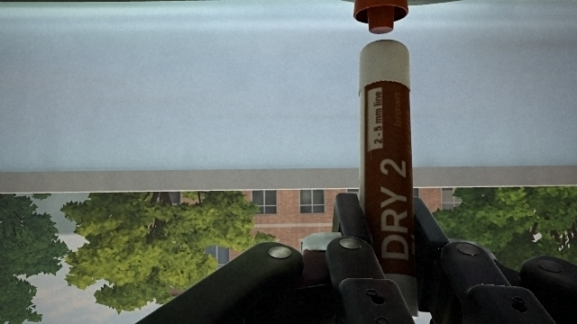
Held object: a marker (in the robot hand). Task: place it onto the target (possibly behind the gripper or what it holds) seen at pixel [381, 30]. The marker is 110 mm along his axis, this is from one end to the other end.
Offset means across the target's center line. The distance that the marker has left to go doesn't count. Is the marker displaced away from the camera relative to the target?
Yes
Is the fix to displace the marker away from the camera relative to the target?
No
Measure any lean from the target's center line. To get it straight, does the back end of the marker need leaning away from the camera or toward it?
Away from the camera
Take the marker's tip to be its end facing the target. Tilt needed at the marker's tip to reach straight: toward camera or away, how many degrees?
Toward, 19°
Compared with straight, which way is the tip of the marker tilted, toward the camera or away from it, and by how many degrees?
Away from the camera, 19°
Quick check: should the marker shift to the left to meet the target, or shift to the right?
It should shift to the left.
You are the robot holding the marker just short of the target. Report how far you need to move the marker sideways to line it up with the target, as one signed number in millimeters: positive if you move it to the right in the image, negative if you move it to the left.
-0.7 mm
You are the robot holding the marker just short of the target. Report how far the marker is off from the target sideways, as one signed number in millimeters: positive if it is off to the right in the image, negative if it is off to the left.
+0.7 mm
